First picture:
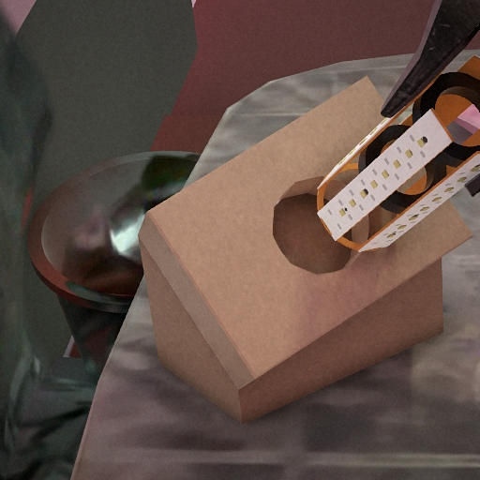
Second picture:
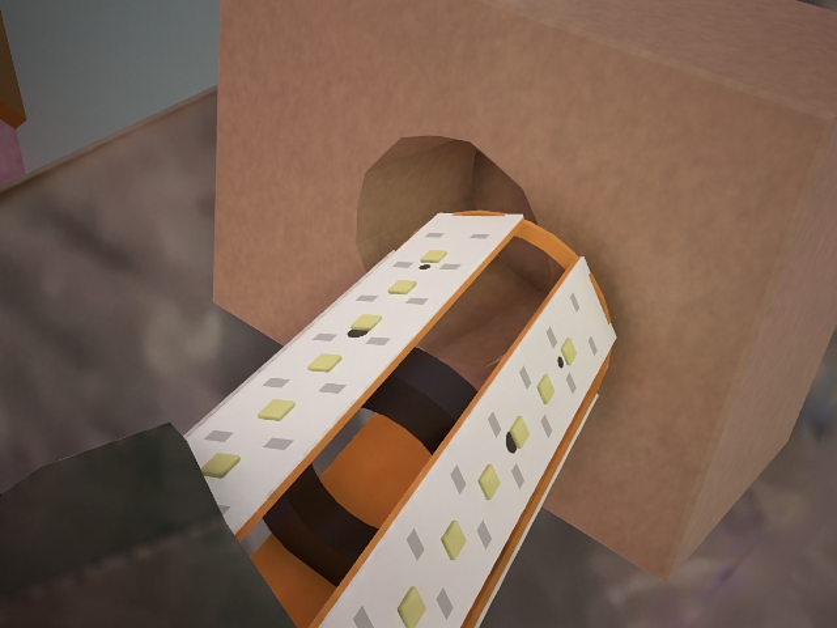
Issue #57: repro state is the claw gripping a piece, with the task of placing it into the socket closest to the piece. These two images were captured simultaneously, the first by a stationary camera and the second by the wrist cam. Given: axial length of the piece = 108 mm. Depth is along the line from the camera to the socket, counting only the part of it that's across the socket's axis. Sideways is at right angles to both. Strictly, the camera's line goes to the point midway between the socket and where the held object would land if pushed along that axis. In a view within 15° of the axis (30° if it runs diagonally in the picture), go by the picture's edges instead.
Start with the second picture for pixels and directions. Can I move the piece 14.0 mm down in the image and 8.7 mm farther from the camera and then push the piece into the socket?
No. That move goes the wrong way. Swing the piece's tail end 10° up in the image and 12° farther from the camera, pivoting on its leading end. Shift the piece 14.0 mm up in the image and 8.7 mm farther from the camera. Then slide it straight in.
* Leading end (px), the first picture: (359, 207)
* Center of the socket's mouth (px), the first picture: (321, 225)
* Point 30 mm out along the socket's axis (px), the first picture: (334, 211)
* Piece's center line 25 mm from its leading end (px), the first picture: (383, 186)
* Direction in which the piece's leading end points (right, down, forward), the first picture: [-0.33, 0.33, 0.89]
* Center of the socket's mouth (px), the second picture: (446, 254)
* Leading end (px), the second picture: (492, 324)
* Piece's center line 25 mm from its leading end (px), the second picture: (432, 401)
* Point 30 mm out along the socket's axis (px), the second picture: (325, 314)
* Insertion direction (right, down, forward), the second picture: [0.63, -0.35, 0.70]
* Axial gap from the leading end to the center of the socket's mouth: 7.8 mm
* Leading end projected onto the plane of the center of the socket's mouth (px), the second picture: (519, 308)
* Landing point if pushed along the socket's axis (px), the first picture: (355, 210)

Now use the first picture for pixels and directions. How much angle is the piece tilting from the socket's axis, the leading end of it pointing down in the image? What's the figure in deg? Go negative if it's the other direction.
10

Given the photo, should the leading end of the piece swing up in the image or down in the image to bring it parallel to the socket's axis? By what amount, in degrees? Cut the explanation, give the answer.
10° up
